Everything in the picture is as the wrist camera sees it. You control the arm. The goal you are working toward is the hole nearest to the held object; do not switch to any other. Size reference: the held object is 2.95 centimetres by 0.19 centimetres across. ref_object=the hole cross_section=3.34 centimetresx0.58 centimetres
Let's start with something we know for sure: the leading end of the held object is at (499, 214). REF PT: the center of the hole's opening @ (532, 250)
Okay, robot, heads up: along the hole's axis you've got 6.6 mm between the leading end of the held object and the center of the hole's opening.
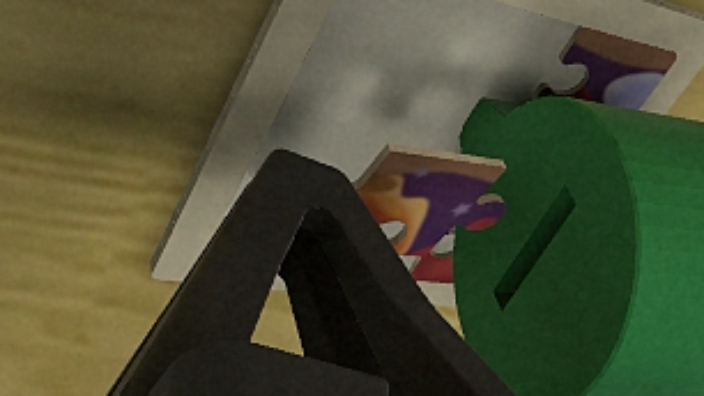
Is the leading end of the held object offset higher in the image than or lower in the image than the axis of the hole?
higher
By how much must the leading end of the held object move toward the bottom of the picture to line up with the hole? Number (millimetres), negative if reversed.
6.9
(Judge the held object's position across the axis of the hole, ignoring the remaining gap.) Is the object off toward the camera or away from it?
away
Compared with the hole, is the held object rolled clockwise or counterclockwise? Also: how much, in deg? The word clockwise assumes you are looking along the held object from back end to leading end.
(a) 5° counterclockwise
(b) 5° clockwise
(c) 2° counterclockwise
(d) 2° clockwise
b
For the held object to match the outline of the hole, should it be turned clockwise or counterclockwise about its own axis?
counterclockwise
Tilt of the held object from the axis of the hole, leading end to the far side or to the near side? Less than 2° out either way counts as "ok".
far side
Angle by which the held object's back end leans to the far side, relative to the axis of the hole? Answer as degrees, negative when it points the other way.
-11
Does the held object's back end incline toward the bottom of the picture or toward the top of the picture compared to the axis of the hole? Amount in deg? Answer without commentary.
0°
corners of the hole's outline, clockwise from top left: (565, 184), (576, 204), (501, 312), (492, 291)
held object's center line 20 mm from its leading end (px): (427, 206)
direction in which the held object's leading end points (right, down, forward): [0.75, 0.14, 0.64]
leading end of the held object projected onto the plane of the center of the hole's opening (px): (525, 216)
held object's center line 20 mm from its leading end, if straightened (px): (417, 205)
